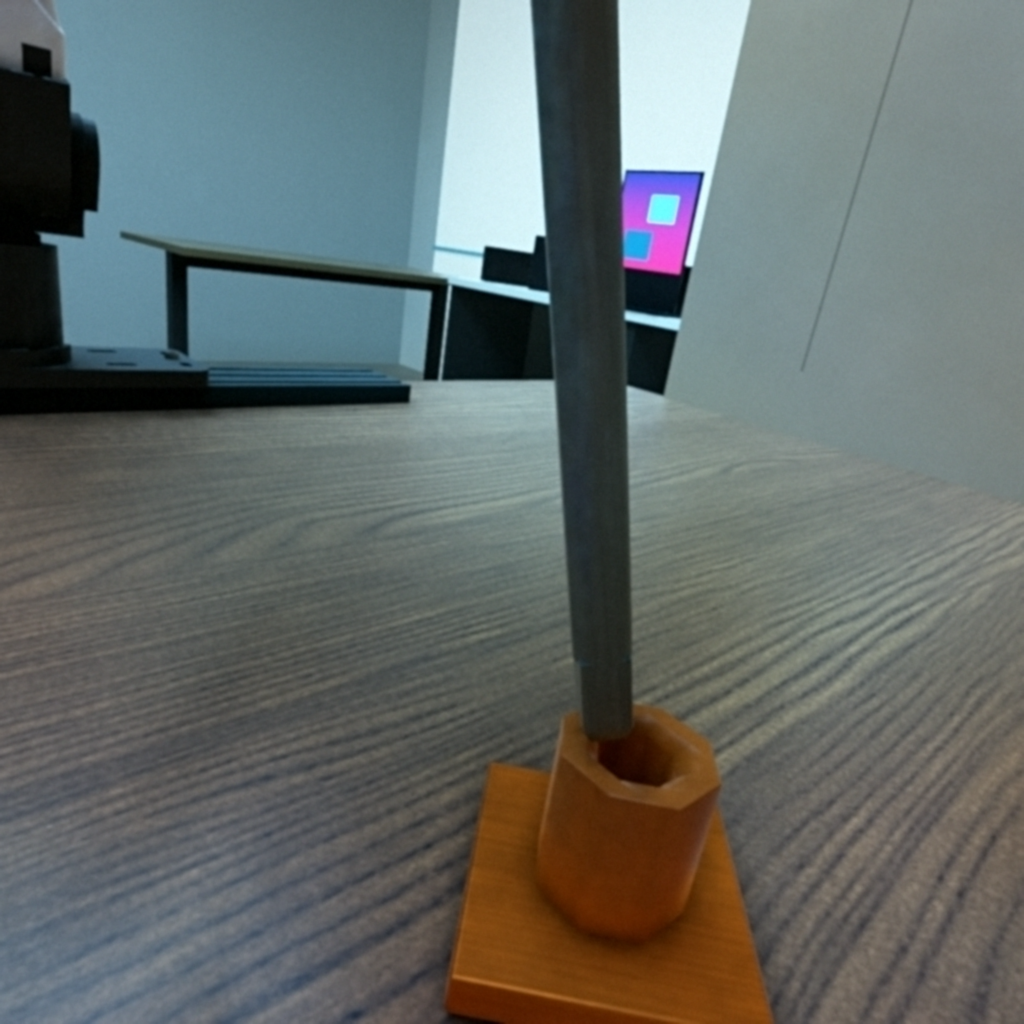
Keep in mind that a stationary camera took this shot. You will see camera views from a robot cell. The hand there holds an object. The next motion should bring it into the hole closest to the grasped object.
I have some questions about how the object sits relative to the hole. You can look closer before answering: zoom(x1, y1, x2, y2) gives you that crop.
zoom(420, 570, 760, 910)
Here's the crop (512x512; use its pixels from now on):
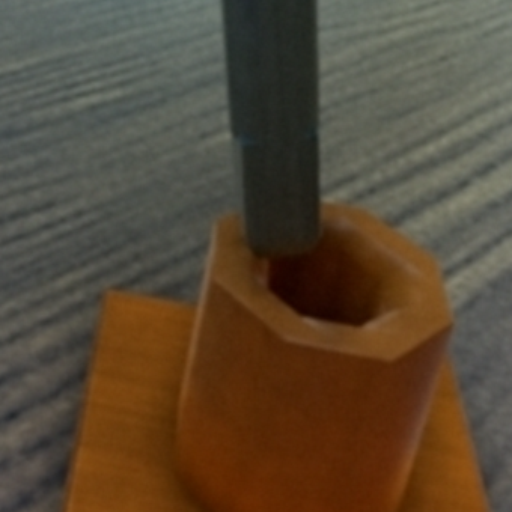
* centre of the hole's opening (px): (329, 267)
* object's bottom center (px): (278, 238)
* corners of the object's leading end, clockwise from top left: (241, 221), (302, 213), (317, 256), (252, 264)
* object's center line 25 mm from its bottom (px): (269, 41)
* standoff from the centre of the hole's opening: 3.5 mm
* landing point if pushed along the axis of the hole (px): (272, 264)
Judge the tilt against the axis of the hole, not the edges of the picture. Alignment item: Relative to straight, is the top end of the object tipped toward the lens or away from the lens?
The top end is tipped 8° toward the lens.
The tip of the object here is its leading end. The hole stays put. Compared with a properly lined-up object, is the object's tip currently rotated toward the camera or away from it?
The tip is rotated 8° away from the camera.
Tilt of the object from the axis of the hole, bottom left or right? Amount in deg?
right, 11 degrees
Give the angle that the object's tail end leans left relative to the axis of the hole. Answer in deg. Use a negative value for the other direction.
11
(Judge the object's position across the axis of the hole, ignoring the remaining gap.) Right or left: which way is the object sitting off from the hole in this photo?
left
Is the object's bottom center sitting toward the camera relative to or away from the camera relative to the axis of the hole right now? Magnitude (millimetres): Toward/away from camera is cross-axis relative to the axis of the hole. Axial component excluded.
toward, 2.5 mm
